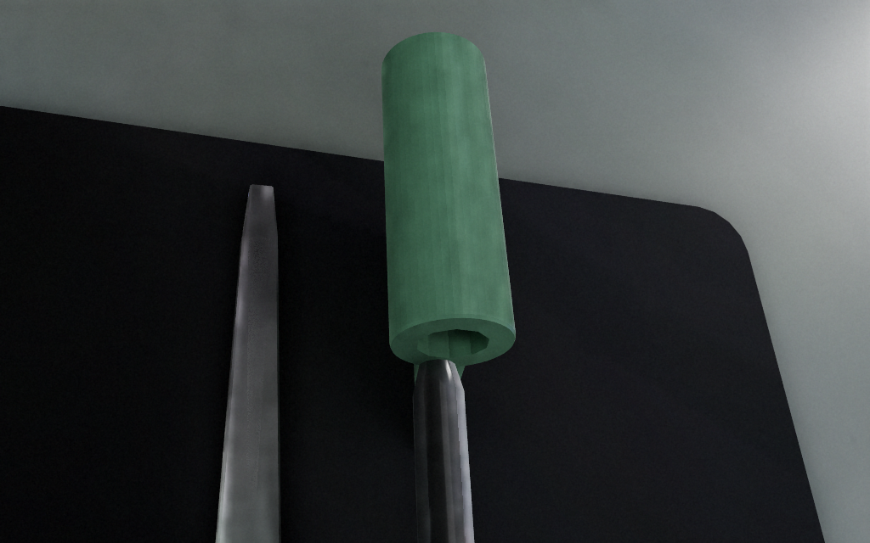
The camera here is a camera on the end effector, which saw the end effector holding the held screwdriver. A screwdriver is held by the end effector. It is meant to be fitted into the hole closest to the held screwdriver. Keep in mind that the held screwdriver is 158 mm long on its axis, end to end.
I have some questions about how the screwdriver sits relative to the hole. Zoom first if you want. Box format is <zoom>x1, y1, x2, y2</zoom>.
<zoom>310, 253, 600, 543</zoom>
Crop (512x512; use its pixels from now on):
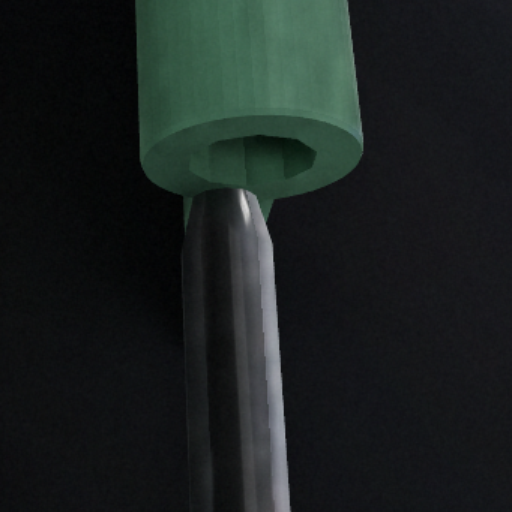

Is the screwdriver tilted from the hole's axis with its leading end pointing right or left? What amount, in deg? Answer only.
0°

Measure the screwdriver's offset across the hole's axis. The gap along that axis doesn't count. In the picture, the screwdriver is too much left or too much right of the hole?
Too much left

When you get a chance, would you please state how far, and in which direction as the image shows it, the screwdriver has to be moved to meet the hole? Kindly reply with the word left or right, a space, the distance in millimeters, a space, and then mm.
right 2.8 mm

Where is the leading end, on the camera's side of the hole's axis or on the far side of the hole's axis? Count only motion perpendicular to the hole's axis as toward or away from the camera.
far side

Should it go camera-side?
Yes.
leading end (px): (223, 199)
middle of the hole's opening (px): (252, 161)
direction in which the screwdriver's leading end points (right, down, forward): [-0.05, -0.88, 0.47]
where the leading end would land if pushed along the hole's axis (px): (222, 171)
